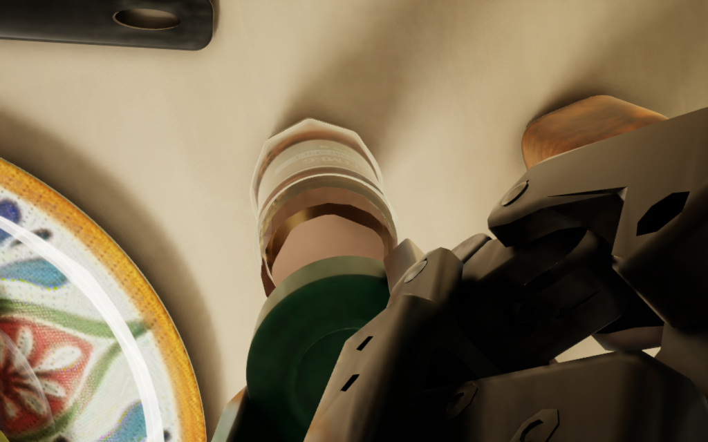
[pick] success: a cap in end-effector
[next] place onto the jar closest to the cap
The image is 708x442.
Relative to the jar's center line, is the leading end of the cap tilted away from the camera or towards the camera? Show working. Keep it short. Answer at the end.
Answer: Leading end at [347, 344]
10 mm back along its center line: [349, 363]
If it were straight, that would be at [350, 365]
The difference has a component of 1.8 px towards the camera
At about 4.46 px/mm, that's 1.8 / 4.46 = 0.4 mm
Its rear end leans asin(0.4 / 10) = 2° that way, so its leading end points away from the camera
Answer: away
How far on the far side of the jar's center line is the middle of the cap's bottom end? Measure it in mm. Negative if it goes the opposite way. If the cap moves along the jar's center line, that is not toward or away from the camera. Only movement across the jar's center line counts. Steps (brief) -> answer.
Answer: Leading end at [347, 344], jar at [330, 272]
Gap along the axis ≈ 33.0 mm
Pushed straight on, it lands at [336, 290]
Its miss has a component of 18.9 px away from the camera
Scale that way ≈ 3.71 px/mm
Offset = 18.9 / 3.71 = 5.1 mm
Answer: 5.1
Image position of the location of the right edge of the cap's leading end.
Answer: [438, 327]
